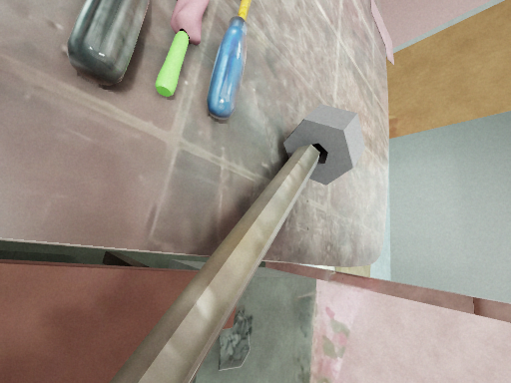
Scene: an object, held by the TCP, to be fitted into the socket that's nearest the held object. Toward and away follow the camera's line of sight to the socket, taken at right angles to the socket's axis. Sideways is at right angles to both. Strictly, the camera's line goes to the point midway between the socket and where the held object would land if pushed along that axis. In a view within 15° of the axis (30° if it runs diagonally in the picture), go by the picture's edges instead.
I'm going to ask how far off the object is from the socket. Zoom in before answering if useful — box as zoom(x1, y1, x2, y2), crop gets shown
zoom(240, 110, 360, 230)
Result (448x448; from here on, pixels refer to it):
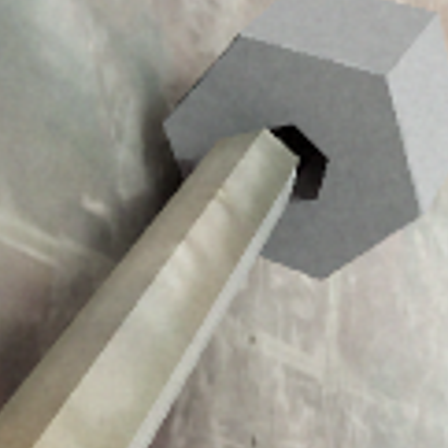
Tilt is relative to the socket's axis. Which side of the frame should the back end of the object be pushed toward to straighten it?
Left
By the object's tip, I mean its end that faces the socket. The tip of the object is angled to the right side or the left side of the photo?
It is angled to the left side.
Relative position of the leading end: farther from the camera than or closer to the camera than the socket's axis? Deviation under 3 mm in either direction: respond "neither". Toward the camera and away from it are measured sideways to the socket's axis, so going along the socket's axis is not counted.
neither
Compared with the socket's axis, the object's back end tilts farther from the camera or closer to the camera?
Closer
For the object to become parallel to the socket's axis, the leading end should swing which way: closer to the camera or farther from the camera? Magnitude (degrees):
7 deg closer
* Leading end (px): (257, 165)
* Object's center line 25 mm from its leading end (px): (224, 213)
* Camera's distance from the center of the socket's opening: 20.8 cm
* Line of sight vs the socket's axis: 35 deg
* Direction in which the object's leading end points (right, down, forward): [0.46, -0.54, 0.71]
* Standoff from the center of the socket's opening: 8 mm
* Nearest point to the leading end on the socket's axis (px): (270, 180)
